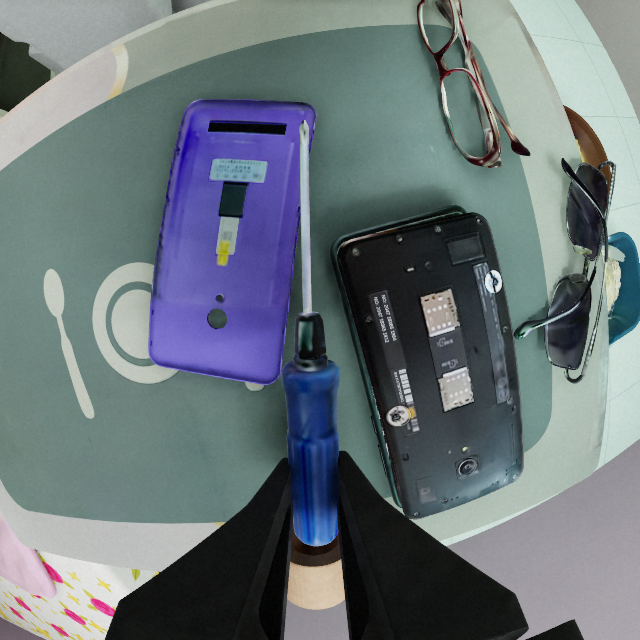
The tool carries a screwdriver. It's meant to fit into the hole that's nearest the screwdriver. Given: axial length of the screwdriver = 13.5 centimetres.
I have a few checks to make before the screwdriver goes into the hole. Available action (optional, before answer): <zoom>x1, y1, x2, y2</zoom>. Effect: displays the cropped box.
<zoom>210, 310, 500, 600</zoom>
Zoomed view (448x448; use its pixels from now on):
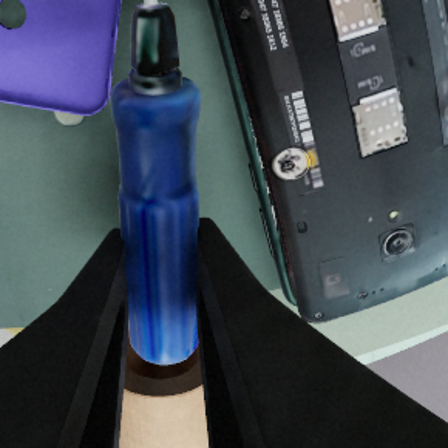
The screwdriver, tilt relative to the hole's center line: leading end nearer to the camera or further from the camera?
Further
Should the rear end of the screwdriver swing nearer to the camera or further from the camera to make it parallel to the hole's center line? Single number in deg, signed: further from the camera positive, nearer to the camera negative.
5
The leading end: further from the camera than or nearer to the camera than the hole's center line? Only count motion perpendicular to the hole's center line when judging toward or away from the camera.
Nearer
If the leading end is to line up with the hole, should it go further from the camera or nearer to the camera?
Further
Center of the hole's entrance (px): [160, 351]
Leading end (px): [164, 346]
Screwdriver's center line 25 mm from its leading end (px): [161, 273]
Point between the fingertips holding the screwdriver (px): [161, 243]
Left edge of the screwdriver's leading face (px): [134, 347]
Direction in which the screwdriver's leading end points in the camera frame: [0.02, 0.97, 0.23]
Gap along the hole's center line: 11.5 mm
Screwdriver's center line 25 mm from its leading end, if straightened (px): [161, 268]
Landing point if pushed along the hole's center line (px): [166, 375]
